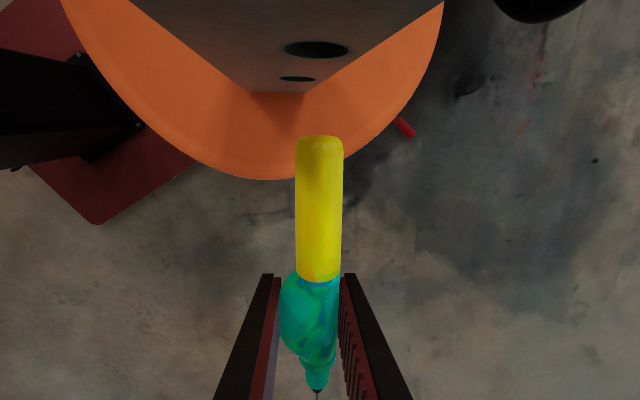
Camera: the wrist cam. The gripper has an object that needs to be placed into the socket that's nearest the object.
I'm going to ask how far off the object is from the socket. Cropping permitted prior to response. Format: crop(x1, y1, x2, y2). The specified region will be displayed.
crop(110, 0, 410, 300)
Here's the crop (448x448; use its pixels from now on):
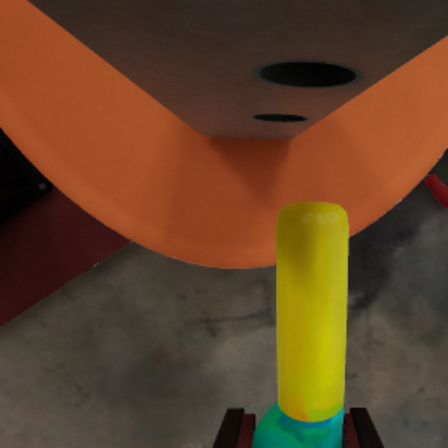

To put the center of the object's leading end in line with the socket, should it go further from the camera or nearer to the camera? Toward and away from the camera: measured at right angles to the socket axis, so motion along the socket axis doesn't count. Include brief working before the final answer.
Leading end at (312, 201), socket at (307, 76)
Gap along the axis ≈ 23.5 mm
Pushed straight in, it lands at (315, 71)
Its miss has a component of 4.9 px nearer to the camera
Scale that way ≈ 1.35 px/mm
Offset = 4.9 / 1.35 = 3.6 mm
Answer: Further

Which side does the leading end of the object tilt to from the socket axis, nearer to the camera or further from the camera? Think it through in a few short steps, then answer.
If it were straight, the object would be seen about 94° from end-on
It's seen about 92° from end-on
Its rear end leans 94 - 92 = 2° nearer to the camera, so its leading end points further from the camera
Answer: Further

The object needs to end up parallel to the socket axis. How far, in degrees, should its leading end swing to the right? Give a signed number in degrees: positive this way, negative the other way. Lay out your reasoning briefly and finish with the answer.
Leading end at (312, 201)
50 mm back along its center line: (310, 405)
If it were straight, that would be at (308, 401)
The difference has a component of 2.5 px to the right
At about 3.9 px/mm, that's 2.5 / 3.9 = 0.6 mm
Its rear end leans asin(0.6 / 50) = 1° that way, so its leading end points to the left
Answer: 1

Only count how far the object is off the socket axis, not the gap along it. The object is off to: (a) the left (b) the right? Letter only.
b

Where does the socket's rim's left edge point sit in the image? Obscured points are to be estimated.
(259, 74)

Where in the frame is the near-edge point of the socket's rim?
(307, 62)

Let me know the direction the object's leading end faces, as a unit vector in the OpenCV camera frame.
[0.01, -0.95, -0.31]
